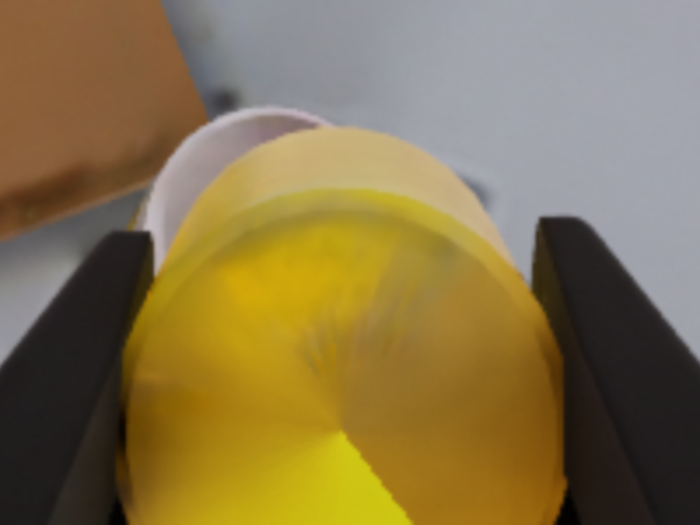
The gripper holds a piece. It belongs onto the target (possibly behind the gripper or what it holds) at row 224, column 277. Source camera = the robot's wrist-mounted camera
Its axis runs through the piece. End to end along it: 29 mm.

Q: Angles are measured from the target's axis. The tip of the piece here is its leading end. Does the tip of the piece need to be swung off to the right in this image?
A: No.

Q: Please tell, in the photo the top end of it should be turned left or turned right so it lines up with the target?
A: right

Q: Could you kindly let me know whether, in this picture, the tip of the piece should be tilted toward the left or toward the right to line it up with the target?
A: The tip should be tilted toward the left.

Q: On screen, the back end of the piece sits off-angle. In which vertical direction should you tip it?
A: Up

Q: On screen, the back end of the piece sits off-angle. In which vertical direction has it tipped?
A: Down

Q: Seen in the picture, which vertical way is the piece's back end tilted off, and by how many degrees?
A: Down, 20°

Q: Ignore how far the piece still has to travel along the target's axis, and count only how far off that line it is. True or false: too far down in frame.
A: True

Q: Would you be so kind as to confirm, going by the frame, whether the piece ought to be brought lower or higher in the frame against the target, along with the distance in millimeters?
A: Higher, 7.1 mm

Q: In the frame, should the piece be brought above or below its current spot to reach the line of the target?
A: Above

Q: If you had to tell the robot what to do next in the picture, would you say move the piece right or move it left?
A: I'd say move it left.
